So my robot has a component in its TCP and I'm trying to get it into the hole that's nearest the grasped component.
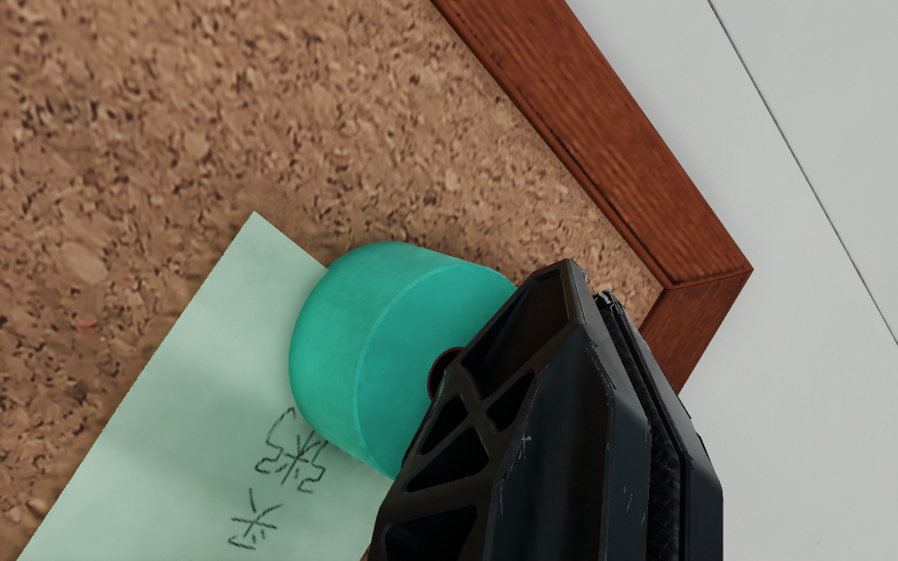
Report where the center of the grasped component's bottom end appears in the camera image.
(482, 316)
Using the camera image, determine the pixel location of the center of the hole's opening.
(453, 378)
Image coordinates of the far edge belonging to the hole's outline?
(473, 385)
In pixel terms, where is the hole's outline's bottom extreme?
(442, 406)
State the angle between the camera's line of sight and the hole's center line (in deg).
42.3
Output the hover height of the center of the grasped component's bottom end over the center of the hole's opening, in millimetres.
3.4
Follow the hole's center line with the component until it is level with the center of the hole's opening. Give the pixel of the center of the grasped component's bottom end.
(467, 311)
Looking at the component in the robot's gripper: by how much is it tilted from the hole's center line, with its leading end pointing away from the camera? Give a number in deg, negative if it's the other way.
9.9
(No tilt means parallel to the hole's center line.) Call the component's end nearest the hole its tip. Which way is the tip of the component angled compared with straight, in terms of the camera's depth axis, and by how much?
Away from the camera, 9.9°
